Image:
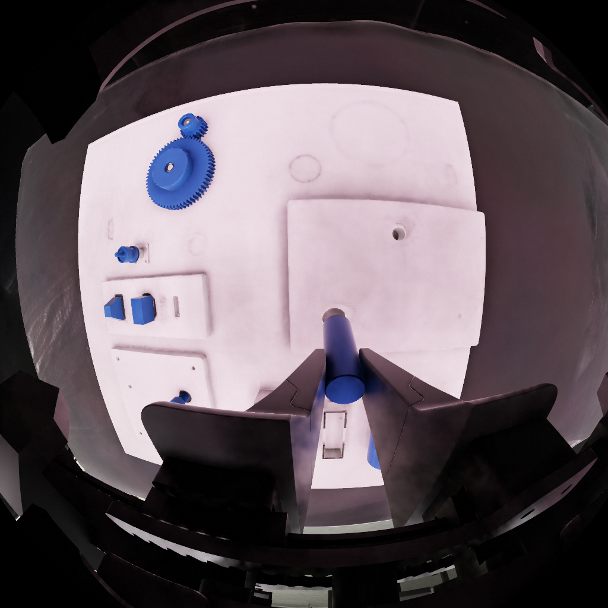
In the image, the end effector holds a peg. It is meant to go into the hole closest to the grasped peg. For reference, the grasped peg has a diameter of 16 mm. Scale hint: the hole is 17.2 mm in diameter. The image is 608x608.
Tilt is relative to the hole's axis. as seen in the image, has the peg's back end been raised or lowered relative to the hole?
it's been lowered.
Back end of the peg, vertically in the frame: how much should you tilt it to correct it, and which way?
14°, up
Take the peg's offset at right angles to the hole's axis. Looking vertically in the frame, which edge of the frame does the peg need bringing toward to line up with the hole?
The bottom edge
